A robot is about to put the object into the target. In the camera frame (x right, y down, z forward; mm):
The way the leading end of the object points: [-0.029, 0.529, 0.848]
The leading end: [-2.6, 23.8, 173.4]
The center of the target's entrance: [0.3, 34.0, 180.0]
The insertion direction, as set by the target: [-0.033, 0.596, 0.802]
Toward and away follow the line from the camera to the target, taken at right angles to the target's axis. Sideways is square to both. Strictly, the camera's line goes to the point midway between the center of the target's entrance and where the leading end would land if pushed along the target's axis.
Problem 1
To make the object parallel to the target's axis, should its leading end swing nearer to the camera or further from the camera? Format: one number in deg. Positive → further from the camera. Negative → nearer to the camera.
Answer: -5
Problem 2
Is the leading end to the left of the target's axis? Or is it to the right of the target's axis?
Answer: left
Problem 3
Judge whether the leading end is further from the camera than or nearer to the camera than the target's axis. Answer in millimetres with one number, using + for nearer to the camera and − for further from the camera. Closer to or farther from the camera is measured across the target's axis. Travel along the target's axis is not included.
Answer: -4.1
